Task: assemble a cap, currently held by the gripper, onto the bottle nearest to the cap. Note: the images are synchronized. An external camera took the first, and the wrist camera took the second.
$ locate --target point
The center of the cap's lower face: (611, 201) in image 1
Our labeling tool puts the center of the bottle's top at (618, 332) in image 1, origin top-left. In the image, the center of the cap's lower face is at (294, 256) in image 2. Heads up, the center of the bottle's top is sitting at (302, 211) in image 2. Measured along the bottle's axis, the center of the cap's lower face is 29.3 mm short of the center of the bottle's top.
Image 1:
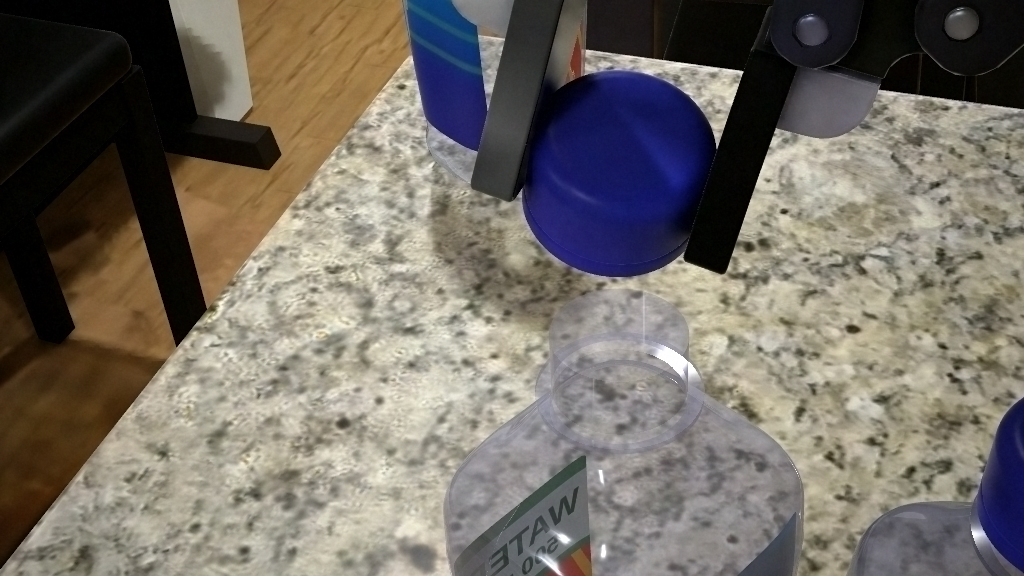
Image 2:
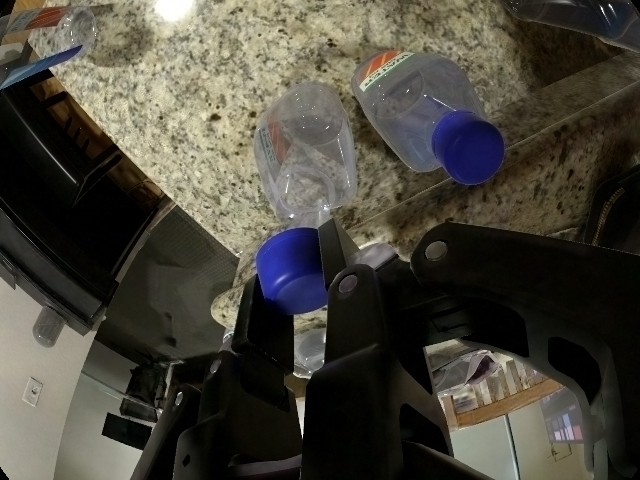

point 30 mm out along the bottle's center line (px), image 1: (618, 201)
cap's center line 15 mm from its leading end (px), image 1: (624, 147)
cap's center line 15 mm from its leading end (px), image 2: (306, 287)
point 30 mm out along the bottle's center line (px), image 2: (298, 257)
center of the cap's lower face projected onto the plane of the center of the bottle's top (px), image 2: (299, 211)
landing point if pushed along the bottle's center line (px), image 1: (612, 328)
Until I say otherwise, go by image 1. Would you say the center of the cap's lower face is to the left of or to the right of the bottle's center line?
left
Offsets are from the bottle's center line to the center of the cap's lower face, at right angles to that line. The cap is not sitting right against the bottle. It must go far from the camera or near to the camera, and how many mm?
Near to the camera, by 1.1 mm.
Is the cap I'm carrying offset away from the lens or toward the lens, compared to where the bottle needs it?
It's offset away from the lens.
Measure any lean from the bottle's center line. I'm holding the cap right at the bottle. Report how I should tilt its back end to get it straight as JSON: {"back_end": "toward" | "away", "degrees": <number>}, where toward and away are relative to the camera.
{"back_end": "away", "degrees": 18}
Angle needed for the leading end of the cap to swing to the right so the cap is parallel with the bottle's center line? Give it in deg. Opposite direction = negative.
8
